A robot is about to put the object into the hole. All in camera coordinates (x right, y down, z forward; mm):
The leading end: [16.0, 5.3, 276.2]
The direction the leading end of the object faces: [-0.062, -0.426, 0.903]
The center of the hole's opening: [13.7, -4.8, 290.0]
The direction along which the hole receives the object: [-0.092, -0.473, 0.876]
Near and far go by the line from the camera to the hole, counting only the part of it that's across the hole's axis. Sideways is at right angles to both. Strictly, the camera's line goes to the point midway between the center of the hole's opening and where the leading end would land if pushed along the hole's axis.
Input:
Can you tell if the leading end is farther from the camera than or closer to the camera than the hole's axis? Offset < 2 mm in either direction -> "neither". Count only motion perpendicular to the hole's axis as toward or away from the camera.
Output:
farther
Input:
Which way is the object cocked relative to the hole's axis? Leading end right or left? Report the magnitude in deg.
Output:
right, 1 degree
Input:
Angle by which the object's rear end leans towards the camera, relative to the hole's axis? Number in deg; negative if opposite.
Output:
3
